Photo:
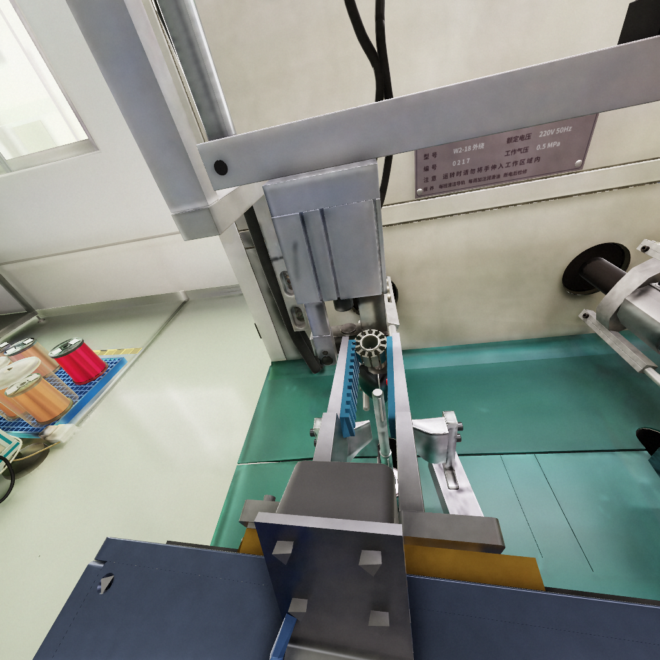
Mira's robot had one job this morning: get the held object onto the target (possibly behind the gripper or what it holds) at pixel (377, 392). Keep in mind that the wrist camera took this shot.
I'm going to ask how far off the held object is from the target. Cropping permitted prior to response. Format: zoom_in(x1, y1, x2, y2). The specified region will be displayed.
zoom_in(300, 290, 430, 420)
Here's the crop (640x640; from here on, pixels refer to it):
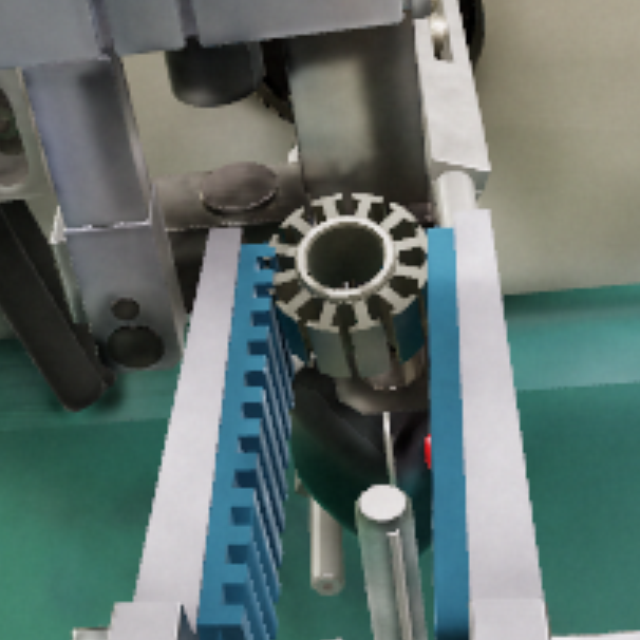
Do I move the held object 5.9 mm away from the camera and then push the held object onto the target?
Not yet. Tilt the held object's upper end 3° right and 15° away from the camera, pivoting on its leading end. Then make that move, and push it straight on.
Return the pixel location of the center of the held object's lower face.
[357, 313]
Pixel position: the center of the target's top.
[382, 502]
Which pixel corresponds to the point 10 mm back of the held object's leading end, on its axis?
[346, 263]
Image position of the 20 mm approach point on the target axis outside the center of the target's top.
[368, 394]
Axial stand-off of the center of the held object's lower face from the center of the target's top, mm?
38.7 mm
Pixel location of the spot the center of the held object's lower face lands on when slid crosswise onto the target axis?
[352, 278]
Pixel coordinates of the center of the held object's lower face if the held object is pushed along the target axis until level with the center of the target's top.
[387, 538]
